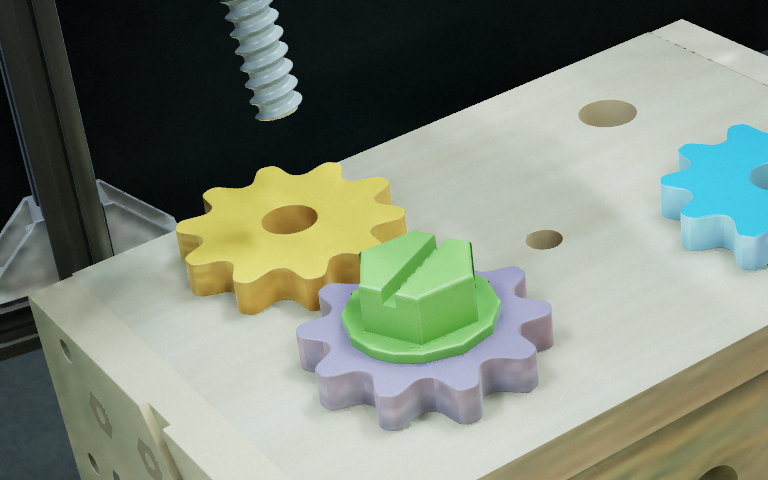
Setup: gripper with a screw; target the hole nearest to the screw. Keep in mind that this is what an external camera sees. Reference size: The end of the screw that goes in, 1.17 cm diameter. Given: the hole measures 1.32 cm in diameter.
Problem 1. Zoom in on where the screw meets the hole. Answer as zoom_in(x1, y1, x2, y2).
zoom_in(0, 0, 410, 410)
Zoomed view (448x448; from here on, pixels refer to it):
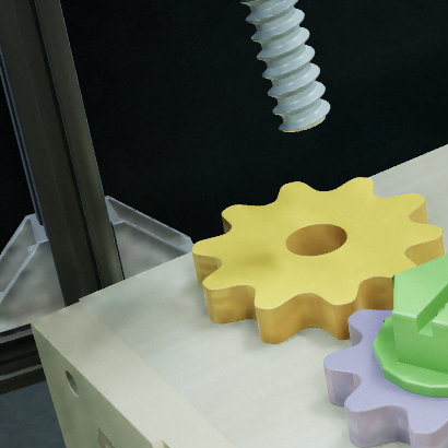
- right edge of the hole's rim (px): [347, 234]
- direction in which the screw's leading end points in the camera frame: [0.24, 0.89, 0.38]
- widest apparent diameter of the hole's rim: 62 px
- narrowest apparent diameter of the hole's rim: 31 px
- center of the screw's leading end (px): [304, 124]
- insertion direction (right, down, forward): [0.11, 0.85, 0.52]

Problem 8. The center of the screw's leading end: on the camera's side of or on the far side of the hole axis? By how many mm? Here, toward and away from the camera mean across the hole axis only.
3.1 mm to the camera's side

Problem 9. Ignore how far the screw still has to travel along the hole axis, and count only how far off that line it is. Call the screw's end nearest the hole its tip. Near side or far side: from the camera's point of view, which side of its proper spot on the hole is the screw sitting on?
Near side
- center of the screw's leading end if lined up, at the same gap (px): [297, 118]
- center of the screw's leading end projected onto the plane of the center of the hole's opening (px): [323, 245]

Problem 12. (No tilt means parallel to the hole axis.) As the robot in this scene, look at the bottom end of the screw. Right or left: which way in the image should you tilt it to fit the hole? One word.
left

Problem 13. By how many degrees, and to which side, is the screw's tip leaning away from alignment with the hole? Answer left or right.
7 degrees, right

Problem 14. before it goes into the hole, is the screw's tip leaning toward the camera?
yes
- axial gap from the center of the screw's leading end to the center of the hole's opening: 29.3 mm
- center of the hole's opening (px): [316, 239]
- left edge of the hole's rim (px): [285, 244]
